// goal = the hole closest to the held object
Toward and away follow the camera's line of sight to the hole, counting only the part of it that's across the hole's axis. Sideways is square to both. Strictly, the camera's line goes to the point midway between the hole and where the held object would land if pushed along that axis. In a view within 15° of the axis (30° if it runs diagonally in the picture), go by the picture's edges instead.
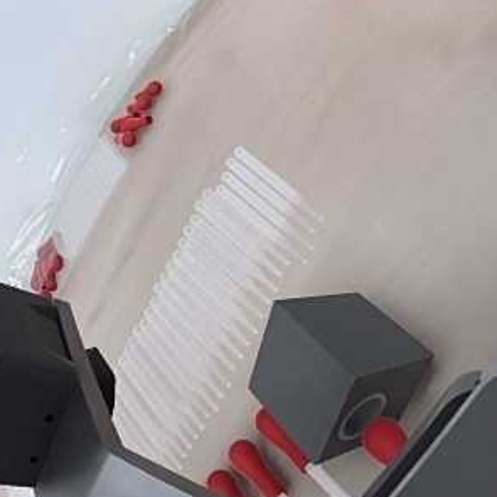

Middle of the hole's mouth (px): (363, 417)
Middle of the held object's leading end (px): (370, 424)
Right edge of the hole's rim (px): (381, 399)
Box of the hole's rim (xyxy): [343, 397, 382, 436]
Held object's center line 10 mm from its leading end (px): (387, 442)
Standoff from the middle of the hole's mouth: 0.9 mm
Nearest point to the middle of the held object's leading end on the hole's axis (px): (364, 419)
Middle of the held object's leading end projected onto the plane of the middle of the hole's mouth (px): (368, 423)
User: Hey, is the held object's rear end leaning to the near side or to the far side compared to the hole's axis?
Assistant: Near side
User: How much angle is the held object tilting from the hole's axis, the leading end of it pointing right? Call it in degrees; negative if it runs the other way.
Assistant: 1
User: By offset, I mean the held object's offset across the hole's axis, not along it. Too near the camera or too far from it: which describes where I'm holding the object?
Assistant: Too far from it.
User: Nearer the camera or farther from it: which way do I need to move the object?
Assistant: Nearer the camera.
